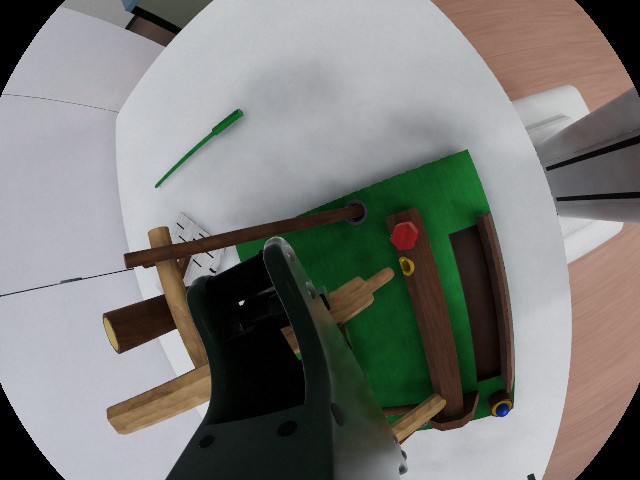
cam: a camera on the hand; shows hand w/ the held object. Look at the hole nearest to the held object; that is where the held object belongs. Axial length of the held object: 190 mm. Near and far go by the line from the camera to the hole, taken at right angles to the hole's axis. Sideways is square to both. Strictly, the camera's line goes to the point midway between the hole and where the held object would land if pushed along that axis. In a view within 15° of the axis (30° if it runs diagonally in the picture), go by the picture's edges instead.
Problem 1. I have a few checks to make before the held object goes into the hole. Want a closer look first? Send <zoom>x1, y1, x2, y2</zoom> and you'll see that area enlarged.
<zoom>350, 220, 450, 320</zoom>
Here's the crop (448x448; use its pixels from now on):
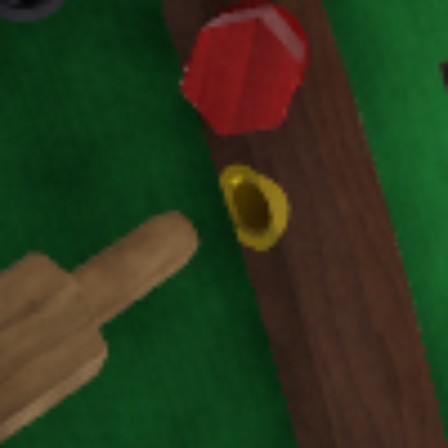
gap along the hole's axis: 17.5 mm
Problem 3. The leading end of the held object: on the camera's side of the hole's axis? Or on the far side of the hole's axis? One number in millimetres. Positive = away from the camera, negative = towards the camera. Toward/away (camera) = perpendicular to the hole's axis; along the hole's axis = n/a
-7.4
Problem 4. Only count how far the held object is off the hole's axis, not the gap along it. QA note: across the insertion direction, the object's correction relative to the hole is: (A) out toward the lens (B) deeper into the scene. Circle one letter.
B
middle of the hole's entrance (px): (248, 207)
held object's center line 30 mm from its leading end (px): (19, 344)
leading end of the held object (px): (183, 230)
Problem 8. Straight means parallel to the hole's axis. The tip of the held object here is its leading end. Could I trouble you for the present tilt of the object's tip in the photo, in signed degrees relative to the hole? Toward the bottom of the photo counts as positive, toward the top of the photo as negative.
-8°
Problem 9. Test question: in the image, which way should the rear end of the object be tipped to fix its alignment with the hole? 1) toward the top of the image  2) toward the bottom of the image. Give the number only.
1
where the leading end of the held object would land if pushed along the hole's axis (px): (271, 186)
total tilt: 8 degrees
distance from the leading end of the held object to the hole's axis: 7.5 mm
